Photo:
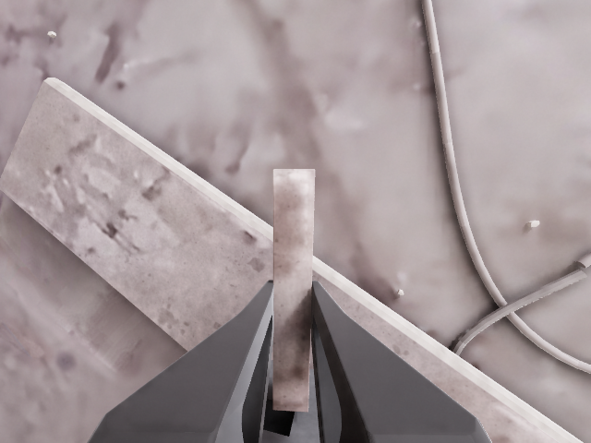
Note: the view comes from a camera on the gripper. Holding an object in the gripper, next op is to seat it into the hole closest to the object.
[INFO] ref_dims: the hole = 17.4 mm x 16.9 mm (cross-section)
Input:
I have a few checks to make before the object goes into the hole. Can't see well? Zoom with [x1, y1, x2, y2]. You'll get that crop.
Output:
[240, 253, 430, 443]
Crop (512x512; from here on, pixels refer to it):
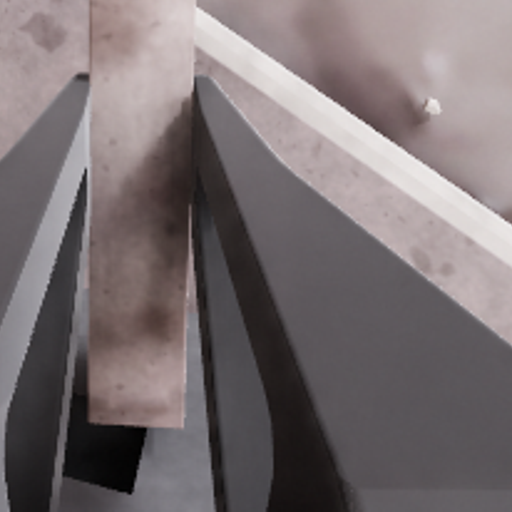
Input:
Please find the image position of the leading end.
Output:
[138, 389]
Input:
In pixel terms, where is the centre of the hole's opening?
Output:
[93, 438]
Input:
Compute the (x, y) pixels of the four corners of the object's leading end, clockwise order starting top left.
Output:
[97, 352], [182, 356], [183, 430], [87, 426]
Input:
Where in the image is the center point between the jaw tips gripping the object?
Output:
[142, 103]
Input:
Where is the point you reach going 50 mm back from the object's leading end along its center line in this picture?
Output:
[142, 125]
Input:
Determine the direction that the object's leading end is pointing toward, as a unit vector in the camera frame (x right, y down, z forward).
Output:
[-0.02, 0.99, 0.17]
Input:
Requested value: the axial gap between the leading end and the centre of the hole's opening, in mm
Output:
8.1 mm
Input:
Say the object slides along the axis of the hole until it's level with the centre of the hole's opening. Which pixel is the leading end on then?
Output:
[133, 431]
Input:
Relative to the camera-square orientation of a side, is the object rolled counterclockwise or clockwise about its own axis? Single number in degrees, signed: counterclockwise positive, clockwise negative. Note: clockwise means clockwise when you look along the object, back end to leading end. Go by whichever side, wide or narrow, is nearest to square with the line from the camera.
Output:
-2
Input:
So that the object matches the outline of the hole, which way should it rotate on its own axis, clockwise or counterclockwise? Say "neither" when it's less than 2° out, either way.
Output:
clockwise
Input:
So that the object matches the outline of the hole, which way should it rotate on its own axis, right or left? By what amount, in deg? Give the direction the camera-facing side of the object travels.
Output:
left, 9°
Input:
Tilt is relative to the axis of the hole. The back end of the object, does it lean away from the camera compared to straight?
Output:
No
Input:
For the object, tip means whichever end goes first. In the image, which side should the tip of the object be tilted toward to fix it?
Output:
Left
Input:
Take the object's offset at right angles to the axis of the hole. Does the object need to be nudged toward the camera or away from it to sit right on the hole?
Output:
Toward it
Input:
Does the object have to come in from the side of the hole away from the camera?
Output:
Yes
